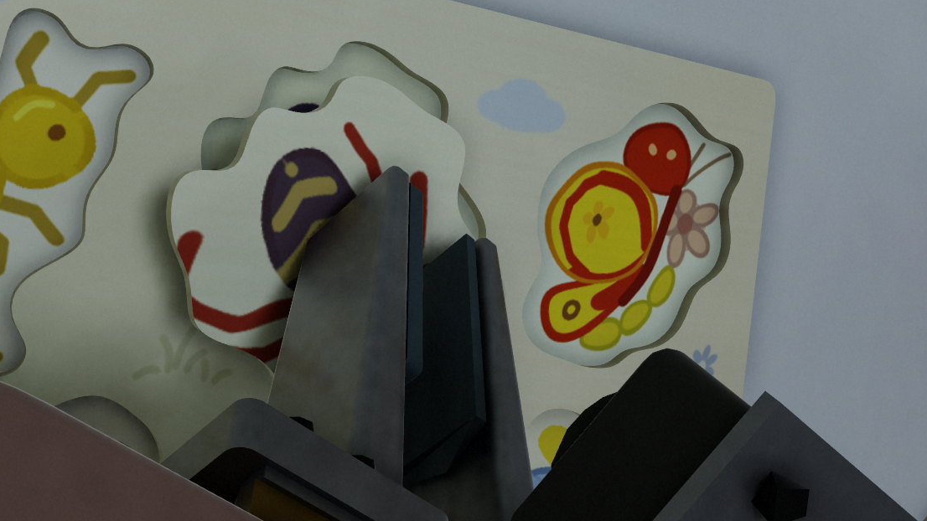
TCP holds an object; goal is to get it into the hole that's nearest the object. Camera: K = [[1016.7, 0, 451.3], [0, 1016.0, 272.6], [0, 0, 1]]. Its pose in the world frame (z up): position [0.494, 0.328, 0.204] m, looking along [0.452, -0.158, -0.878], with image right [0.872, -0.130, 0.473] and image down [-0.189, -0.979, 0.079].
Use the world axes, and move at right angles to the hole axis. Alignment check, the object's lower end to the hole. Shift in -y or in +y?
+y

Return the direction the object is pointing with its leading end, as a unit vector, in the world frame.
[0.00, 0.04, -1.00]
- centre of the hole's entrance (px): [354, 203]

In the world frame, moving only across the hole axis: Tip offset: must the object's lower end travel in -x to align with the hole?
no

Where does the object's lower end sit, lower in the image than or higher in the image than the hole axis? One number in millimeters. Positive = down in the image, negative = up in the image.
12.1

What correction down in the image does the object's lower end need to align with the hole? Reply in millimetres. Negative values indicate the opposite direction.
-12.1

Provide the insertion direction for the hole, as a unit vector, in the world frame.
[0.00, 0.00, -1.00]
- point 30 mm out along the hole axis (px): [417, 207]
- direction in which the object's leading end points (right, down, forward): [-0.47, -0.11, 0.87]
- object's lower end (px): [343, 265]
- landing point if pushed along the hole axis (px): [289, 255]

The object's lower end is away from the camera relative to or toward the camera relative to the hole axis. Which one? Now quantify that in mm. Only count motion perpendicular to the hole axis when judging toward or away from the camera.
toward, 12.7 mm

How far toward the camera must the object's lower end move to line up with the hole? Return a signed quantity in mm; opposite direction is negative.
-12.7
